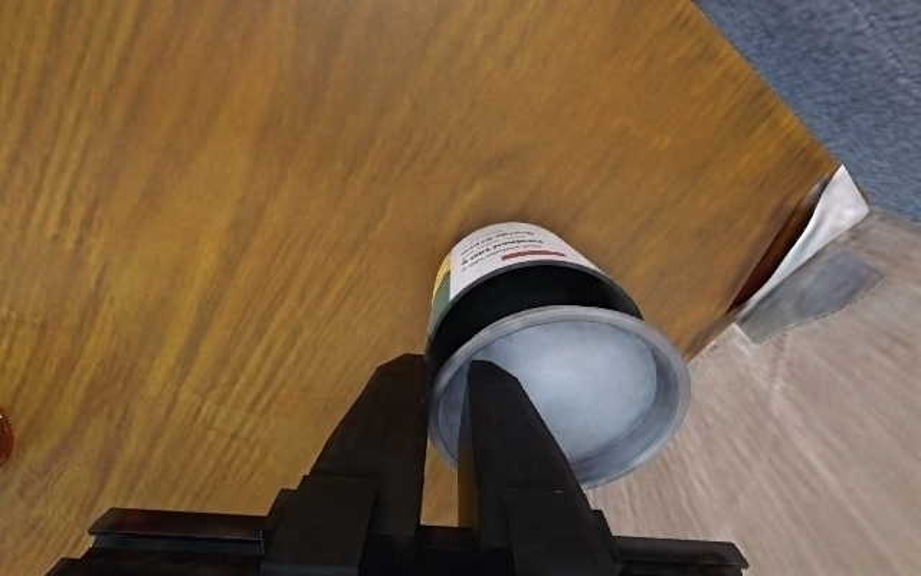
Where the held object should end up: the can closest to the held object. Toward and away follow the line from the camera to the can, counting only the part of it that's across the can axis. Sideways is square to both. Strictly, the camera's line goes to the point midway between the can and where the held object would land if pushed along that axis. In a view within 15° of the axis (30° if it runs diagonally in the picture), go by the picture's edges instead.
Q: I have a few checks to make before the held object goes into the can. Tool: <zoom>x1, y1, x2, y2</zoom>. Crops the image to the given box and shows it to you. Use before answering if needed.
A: <zoom>310, 150, 700, 540</zoom>
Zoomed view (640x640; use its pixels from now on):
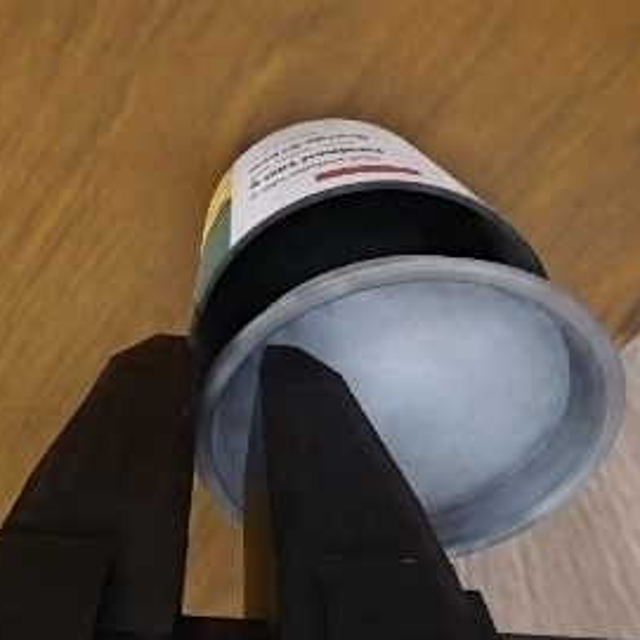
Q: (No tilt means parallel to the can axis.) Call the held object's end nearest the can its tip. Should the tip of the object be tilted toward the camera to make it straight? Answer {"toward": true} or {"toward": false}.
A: {"toward": false}
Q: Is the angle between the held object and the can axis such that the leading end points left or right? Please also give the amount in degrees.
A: 3 deg right
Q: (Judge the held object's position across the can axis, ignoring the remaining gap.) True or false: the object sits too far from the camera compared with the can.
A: True
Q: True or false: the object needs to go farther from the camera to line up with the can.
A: False
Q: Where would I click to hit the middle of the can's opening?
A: (371, 356)
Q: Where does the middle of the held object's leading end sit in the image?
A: (391, 402)
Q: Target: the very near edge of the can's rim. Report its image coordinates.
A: (311, 202)
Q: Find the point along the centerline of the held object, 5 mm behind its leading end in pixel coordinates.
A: (399, 425)
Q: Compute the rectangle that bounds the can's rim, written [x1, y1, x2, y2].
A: [196, 189, 548, 490]
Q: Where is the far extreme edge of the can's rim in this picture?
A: (420, 481)
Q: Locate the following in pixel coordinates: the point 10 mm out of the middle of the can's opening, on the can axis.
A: (385, 392)
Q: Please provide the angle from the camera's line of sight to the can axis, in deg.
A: 36
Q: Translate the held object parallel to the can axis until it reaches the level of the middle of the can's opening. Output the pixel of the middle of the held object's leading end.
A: (382, 379)
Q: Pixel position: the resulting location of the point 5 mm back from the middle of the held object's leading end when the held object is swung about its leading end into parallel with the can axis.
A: (399, 422)
